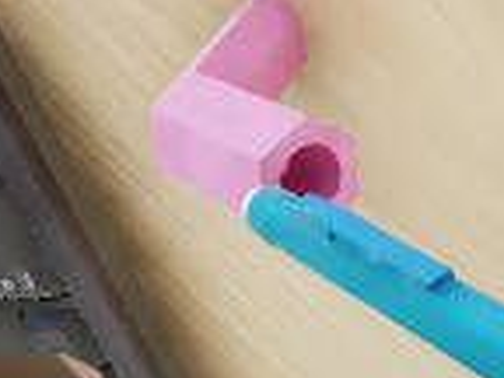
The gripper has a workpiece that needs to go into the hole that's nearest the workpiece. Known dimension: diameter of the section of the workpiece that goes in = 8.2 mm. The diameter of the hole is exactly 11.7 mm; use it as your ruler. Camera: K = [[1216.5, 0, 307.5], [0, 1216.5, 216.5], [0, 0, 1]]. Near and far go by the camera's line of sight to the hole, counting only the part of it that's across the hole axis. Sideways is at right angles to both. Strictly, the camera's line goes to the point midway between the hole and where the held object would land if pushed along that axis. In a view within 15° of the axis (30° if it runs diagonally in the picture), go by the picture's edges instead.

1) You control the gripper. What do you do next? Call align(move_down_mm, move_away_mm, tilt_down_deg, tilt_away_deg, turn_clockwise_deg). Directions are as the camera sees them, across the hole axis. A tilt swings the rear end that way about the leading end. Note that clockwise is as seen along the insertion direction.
align(-7.2, 7.3, -1, 8, 0)
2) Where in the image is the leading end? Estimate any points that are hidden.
(260, 206)
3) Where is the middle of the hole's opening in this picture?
(310, 179)
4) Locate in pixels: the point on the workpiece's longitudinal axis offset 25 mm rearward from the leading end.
(333, 248)
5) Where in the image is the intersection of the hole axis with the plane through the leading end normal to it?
(314, 181)
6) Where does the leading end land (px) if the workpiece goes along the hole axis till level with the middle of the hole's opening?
(256, 204)
